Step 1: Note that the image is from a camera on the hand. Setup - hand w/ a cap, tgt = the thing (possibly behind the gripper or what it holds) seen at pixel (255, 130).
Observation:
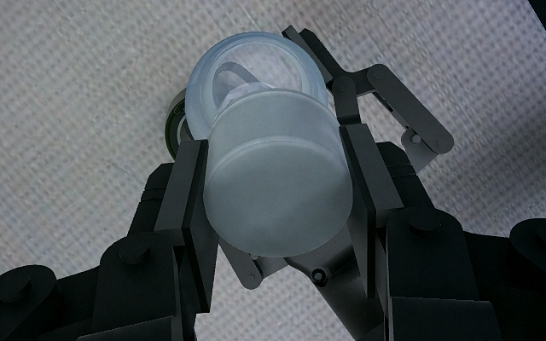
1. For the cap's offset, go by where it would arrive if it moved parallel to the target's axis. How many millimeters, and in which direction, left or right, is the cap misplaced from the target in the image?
5.1 mm, right

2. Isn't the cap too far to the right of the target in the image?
Yes

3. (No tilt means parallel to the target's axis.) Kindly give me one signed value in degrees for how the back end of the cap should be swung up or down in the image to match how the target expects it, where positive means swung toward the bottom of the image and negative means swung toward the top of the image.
-20°

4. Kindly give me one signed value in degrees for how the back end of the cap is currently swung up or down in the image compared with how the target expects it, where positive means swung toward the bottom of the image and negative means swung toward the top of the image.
+20°

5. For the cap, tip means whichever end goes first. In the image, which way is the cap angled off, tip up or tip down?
Tip up
